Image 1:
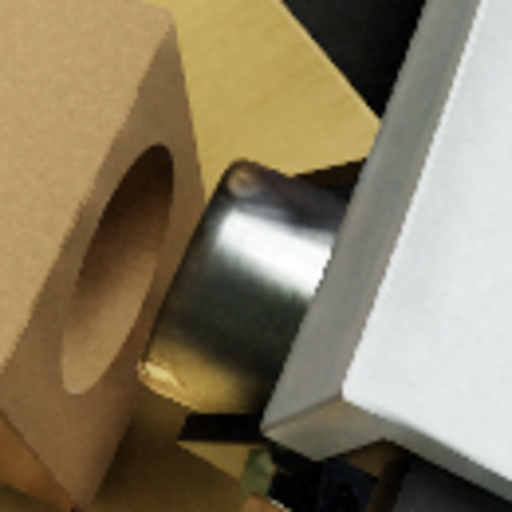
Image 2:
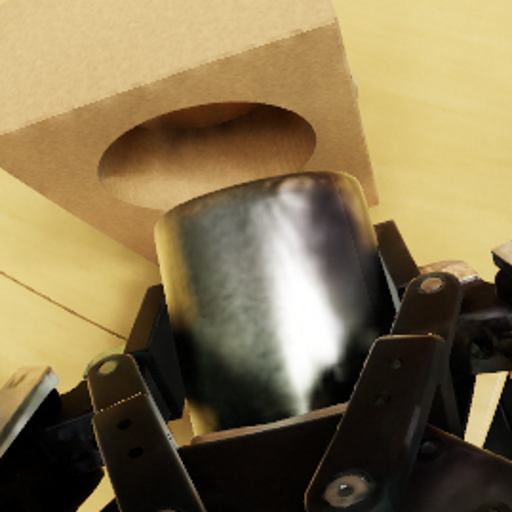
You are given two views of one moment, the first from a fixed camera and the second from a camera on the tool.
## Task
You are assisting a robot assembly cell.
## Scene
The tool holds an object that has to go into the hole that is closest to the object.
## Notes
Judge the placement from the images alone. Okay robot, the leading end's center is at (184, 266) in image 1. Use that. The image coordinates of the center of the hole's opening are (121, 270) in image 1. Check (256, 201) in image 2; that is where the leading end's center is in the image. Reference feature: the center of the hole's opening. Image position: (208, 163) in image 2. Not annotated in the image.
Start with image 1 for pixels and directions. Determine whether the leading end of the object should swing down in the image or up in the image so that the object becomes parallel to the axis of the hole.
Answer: down
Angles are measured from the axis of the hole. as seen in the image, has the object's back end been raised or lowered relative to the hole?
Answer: it's been lowered.
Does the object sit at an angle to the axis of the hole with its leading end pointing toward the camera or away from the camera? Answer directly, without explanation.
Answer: toward
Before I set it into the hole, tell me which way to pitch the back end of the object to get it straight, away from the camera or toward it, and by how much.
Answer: Toward the camera by 10°
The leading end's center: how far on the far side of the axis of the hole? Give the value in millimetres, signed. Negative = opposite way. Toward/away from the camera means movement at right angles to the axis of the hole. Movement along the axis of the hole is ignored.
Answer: +10.8
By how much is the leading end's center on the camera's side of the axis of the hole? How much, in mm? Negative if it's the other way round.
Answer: -10.8
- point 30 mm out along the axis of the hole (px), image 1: (245, 315)
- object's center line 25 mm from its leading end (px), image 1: (282, 311)
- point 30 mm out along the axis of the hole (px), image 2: (229, 270)
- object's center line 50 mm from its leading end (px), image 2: (300, 383)
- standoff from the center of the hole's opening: 10.9 mm
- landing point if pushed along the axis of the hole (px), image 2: (248, 166)
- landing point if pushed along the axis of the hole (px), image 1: (141, 250)
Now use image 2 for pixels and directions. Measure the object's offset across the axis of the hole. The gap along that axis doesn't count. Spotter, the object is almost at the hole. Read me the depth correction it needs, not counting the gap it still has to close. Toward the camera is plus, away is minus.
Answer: +6.4 mm
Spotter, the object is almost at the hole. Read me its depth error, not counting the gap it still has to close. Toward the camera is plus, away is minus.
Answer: -6.4 mm
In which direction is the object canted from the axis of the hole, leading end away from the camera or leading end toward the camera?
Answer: toward
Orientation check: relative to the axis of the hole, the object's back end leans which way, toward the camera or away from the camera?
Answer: away
